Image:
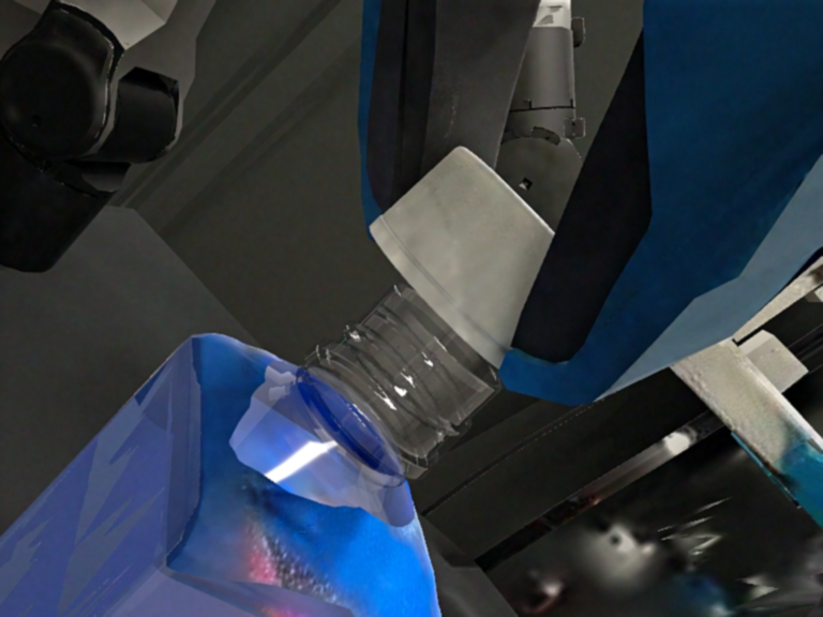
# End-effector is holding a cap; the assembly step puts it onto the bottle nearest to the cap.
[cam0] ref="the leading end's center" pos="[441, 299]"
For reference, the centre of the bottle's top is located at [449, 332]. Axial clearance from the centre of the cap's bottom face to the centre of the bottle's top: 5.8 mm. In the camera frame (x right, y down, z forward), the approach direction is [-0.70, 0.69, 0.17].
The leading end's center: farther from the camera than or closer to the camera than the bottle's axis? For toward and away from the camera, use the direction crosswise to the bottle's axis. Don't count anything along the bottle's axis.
Closer
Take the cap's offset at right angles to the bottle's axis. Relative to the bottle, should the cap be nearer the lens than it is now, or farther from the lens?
Farther
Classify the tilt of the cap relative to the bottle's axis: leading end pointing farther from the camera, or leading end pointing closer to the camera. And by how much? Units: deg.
Closer, 1.1°
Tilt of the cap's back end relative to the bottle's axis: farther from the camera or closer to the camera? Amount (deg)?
Farther, 1.1°
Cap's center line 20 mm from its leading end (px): [515, 228]
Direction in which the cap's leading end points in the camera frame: [-0.71, 0.69, 0.15]
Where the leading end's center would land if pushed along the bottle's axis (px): [421, 319]
